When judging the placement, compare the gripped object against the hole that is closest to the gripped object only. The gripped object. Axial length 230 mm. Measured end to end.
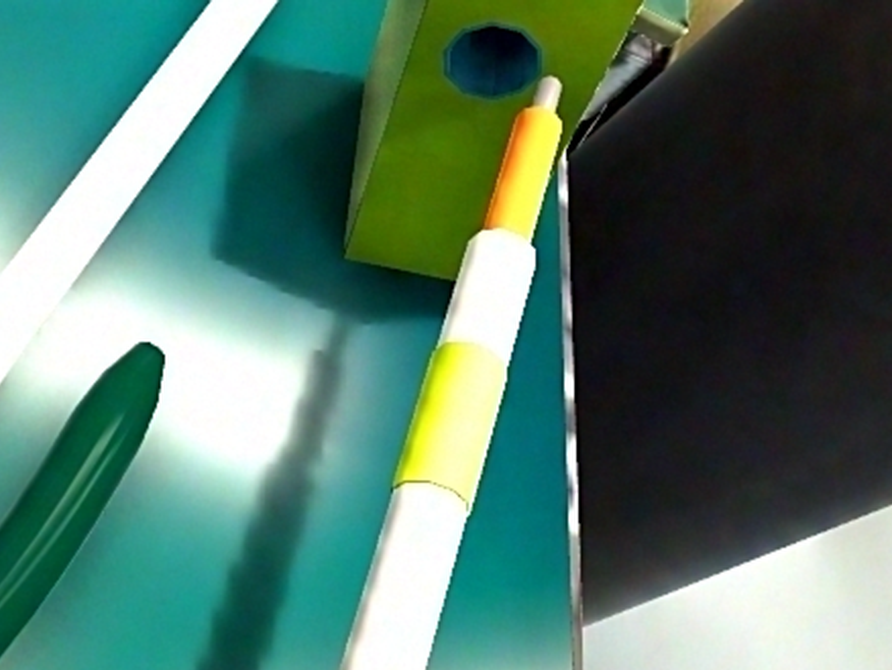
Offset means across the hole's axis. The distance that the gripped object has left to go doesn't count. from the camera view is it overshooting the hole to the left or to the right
to the right
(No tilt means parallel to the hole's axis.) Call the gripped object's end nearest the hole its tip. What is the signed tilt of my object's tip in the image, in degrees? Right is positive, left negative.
9°
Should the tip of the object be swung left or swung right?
It should be swung left.
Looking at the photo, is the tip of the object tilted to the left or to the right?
To the right.
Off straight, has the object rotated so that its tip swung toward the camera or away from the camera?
Away from the camera
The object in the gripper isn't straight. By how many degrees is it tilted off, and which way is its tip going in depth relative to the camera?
3°, tip away from the camera
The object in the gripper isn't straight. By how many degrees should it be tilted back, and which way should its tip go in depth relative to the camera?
3°, tip toward the camera
